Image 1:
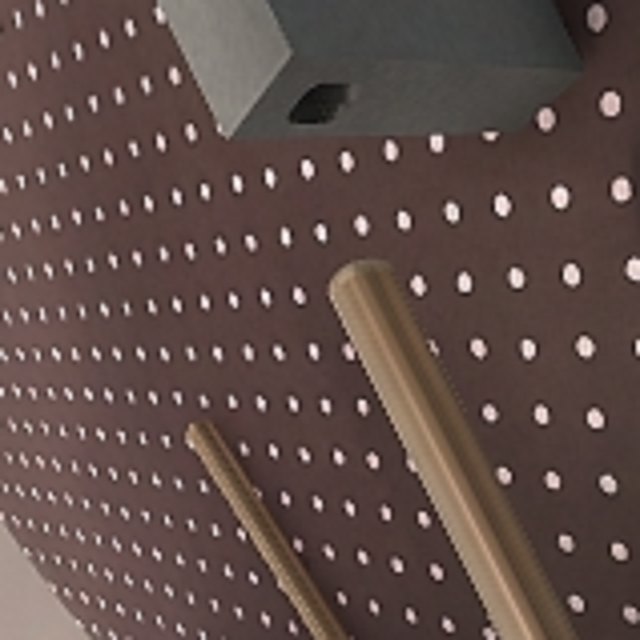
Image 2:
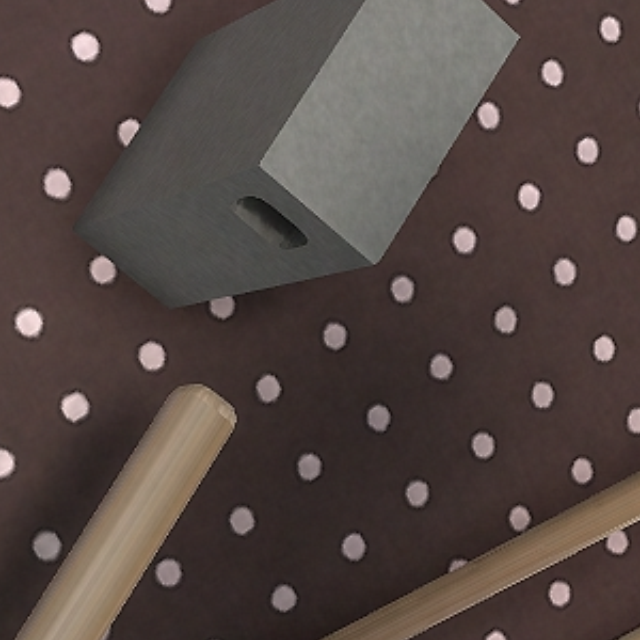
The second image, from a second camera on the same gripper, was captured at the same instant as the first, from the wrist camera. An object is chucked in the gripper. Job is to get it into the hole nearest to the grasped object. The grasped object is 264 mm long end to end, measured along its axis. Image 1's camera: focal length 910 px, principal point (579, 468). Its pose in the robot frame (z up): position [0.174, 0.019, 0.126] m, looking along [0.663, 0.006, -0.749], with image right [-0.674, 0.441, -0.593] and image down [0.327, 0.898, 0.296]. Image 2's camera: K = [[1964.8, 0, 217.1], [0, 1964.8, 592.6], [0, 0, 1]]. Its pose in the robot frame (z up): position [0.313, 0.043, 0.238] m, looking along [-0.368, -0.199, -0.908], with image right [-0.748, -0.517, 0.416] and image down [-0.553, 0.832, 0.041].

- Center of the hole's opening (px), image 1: (325, 103)
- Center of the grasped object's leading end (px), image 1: (354, 267)
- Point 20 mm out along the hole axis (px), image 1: (398, 251)
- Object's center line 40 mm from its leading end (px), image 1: (512, 586)
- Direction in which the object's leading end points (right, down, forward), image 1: [-0.44, -0.90, 0.00]
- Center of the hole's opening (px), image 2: (268, 223)
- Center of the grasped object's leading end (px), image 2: (211, 396)
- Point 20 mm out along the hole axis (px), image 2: (170, 375)
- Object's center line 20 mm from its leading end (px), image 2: (107, 561)
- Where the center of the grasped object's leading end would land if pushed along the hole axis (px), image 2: (321, 223)
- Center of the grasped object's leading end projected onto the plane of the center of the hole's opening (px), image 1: (267, 93)
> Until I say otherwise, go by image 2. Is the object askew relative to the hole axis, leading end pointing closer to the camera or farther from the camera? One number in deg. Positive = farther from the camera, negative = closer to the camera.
-0.1
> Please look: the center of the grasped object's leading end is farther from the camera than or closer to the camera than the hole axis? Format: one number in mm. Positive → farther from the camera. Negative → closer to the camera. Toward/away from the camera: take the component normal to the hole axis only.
-8.1
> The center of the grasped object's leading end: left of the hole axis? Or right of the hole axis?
Right
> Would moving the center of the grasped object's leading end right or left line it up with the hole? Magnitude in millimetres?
Left, 4.6 mm
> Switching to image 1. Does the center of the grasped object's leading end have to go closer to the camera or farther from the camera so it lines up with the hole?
Farther
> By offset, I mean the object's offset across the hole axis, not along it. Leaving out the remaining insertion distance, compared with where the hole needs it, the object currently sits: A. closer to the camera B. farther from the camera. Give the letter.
A
